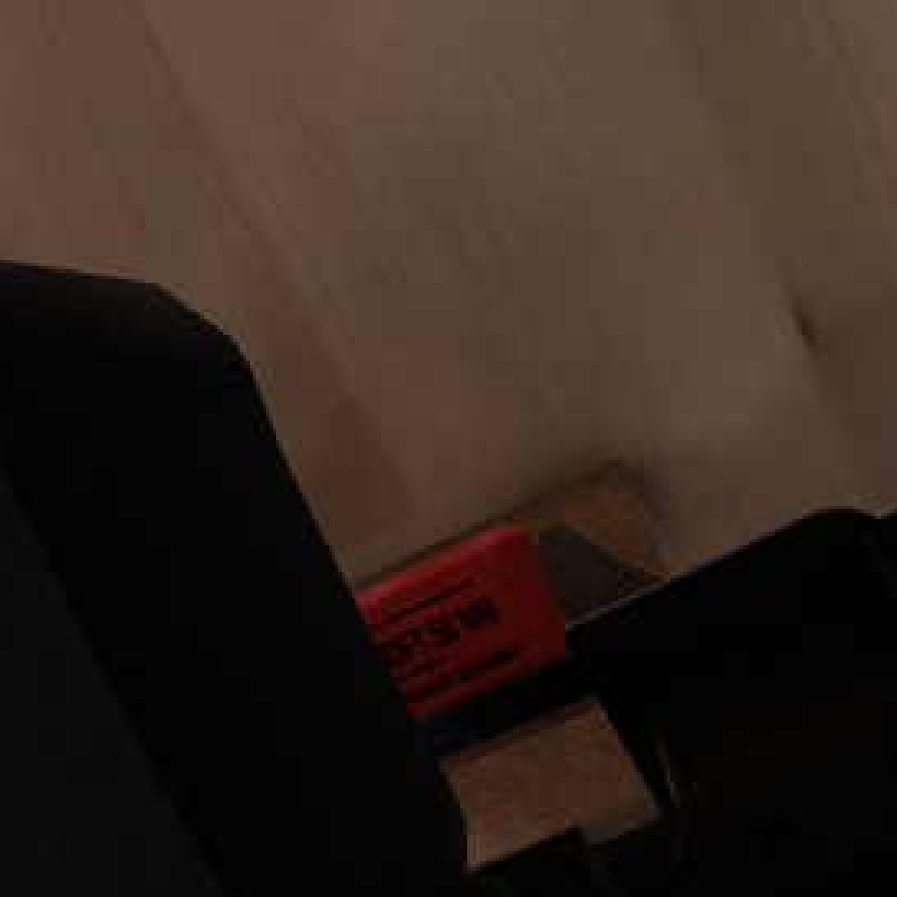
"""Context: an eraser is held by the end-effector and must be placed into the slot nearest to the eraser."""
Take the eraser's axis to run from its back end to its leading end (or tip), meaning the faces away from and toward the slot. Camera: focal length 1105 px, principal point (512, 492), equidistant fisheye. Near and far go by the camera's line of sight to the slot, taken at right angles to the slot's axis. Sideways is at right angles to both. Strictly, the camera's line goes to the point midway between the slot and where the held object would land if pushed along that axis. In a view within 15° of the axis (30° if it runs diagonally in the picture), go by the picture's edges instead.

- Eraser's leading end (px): (456, 687)
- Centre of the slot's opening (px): (475, 721)
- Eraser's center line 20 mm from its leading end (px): (393, 584)
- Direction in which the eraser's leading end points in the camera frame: [0.45, 0.83, 0.33]
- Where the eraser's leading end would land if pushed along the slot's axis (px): (477, 720)
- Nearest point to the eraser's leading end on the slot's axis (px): (454, 687)

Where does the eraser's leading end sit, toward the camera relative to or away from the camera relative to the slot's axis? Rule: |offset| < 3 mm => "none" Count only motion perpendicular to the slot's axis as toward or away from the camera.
none

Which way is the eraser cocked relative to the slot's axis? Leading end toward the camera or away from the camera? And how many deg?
Toward, 5 deg

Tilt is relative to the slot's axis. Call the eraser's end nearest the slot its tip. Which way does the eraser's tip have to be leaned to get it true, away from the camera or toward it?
Away
